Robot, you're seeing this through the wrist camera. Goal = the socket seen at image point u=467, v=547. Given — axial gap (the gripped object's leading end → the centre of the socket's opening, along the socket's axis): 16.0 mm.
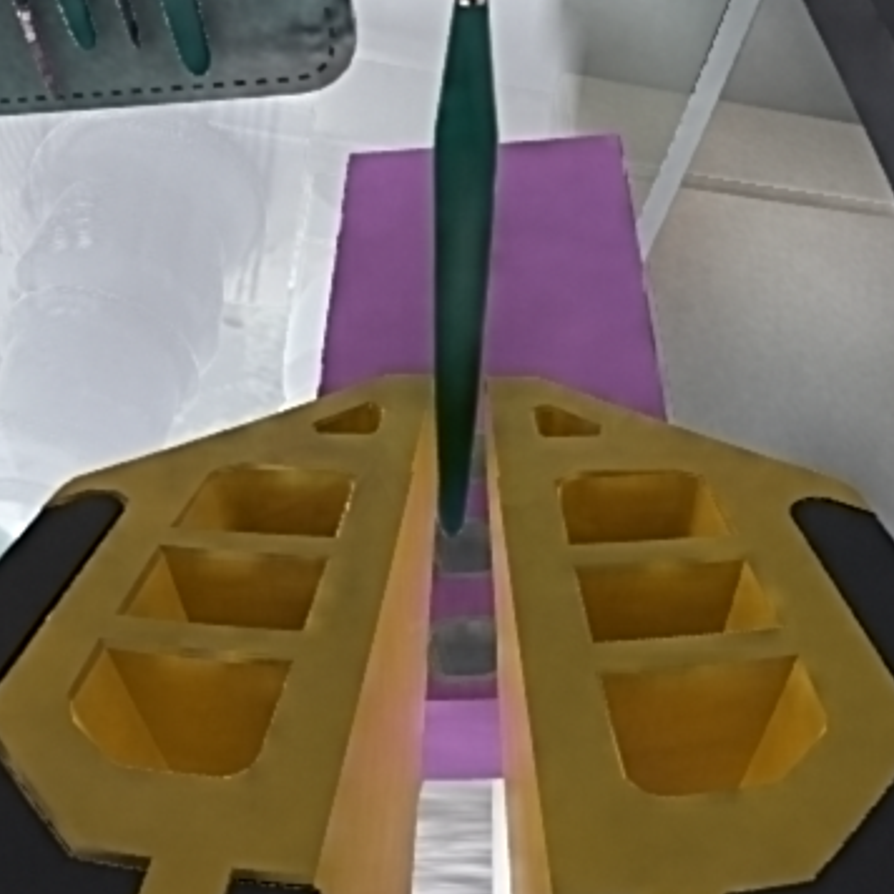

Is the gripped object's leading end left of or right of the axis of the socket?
Left
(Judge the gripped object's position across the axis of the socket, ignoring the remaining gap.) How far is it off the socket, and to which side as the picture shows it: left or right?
1 mm to the left
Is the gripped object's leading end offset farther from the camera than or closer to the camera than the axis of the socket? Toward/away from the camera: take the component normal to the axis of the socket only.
Closer
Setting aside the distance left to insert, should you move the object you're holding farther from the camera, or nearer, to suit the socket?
Farther
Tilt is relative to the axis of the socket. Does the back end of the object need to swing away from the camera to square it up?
No
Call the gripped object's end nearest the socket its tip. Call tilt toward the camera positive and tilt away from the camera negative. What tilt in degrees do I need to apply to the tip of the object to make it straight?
-2.6°
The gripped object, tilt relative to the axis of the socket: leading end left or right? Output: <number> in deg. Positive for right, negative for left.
-7.9
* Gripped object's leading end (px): (451, 532)
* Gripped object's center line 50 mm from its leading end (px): (466, 171)
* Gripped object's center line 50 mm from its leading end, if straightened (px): (380, 202)
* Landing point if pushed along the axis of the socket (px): (465, 593)
